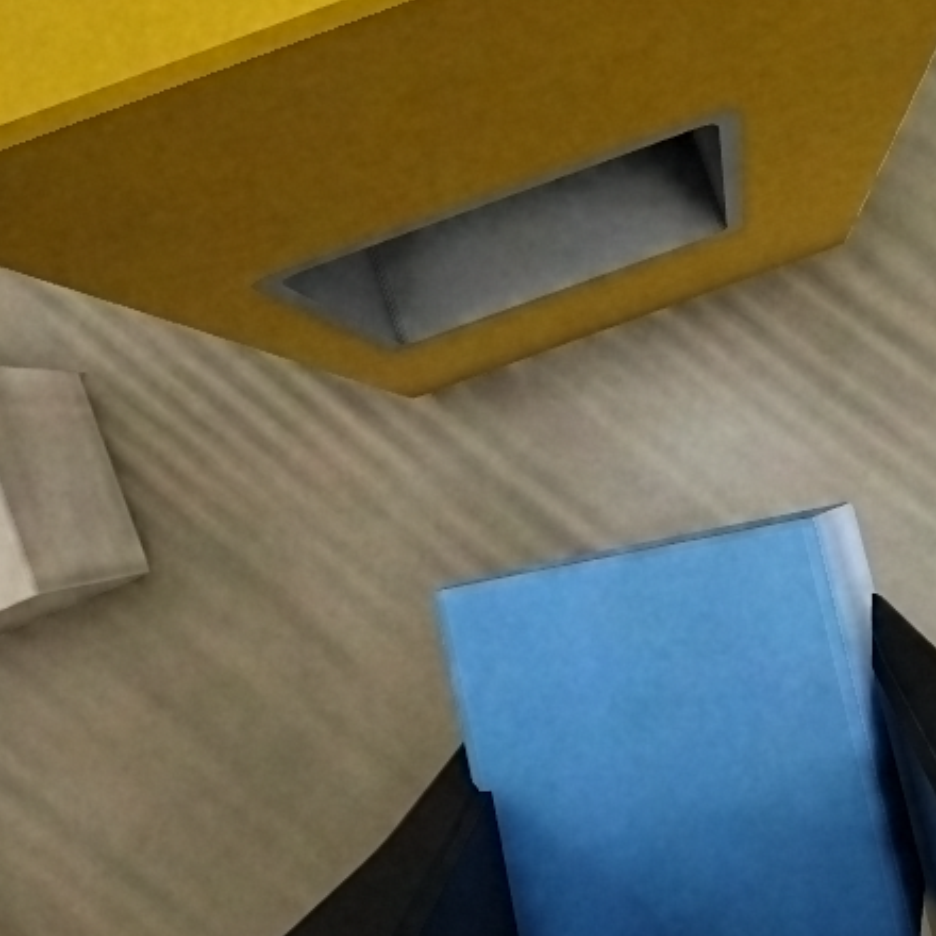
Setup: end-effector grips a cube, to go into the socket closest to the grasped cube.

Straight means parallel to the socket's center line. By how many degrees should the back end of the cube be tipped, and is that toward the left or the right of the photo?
8°, toward the right.
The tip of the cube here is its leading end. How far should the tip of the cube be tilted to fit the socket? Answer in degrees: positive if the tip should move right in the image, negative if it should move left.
-8°
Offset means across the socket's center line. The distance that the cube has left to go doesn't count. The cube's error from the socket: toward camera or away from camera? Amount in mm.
Toward camera, 3.8 mm.
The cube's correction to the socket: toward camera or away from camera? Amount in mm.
Away from camera, 3.8 mm.
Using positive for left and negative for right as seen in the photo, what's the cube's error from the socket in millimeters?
-1.9 mm
